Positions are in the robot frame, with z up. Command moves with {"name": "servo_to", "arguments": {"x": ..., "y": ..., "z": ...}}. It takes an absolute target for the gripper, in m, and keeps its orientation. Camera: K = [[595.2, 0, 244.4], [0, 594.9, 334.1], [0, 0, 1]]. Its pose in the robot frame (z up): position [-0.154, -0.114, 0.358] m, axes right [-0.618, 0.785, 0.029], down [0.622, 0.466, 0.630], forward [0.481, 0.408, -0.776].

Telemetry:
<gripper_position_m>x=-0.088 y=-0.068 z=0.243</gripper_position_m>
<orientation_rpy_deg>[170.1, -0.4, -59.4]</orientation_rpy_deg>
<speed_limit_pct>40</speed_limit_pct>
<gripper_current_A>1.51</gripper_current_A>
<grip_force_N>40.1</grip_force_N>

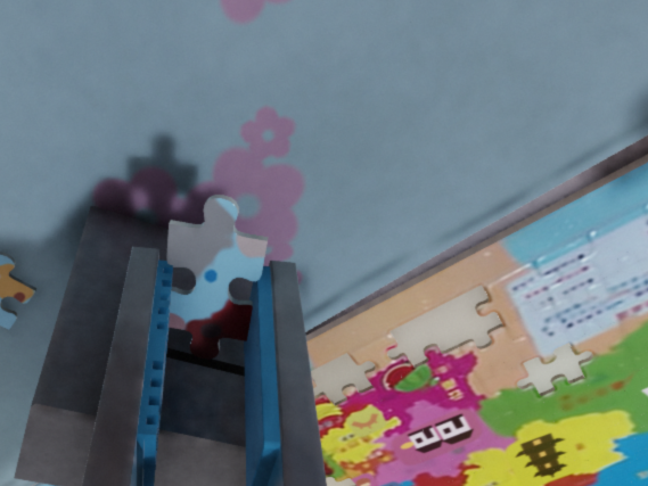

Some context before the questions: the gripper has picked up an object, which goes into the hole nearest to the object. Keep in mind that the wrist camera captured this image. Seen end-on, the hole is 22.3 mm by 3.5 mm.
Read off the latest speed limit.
40%
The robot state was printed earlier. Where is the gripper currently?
x=-0.088 y=-0.068 z=0.243
